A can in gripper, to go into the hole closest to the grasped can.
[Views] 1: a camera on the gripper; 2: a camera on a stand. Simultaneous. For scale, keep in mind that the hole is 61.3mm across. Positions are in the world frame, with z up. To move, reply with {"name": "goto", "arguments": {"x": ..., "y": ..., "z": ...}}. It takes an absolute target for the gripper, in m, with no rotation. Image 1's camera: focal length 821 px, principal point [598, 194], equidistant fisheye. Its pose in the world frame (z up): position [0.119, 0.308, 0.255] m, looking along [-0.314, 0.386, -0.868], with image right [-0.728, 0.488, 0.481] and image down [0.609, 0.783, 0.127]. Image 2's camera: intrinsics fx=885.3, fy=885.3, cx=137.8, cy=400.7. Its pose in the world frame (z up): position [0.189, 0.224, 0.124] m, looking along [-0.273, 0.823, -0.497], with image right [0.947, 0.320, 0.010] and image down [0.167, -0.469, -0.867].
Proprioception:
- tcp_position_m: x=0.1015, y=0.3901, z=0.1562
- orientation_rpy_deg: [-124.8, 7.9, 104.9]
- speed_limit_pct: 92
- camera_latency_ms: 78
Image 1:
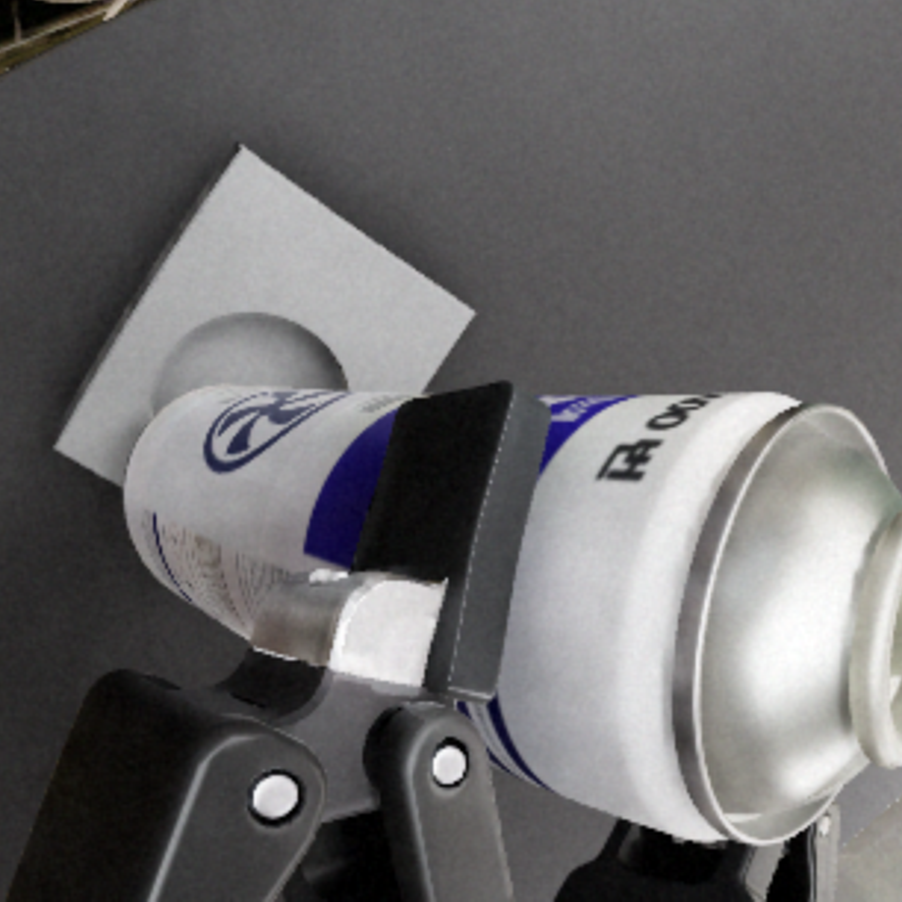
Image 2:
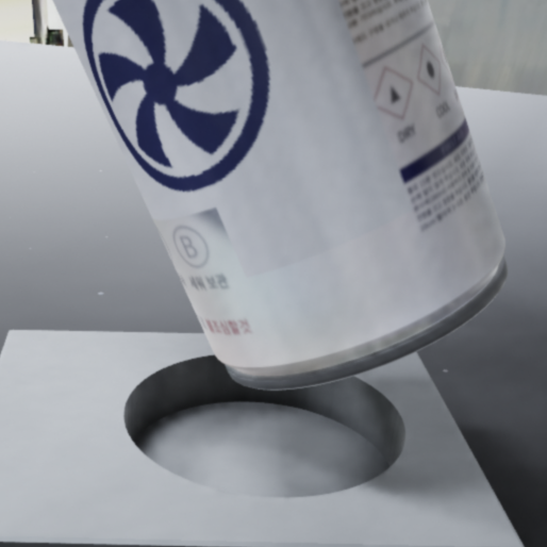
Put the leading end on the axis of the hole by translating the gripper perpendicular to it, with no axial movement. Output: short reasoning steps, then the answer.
Now at x=0.1015, y=0.3901, z=0.1562
Move by x=-0.0176, y=-0.0035, z=0.0000
x: 0.1015 - 0.0176 = 0.0839
y: 0.3901 - 0.0035 = 0.3866
z: 0.1562 + 0.0000 = 0.1562
Answer: {"name": "goto", "arguments": {"x": 0.0839, "y": 0.3866, "z": 0.1562}}
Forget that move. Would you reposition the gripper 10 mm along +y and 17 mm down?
{"name": "goto", "arguments": {"x": 0.1015, "y": 0.4001, "z": 0.1392}}
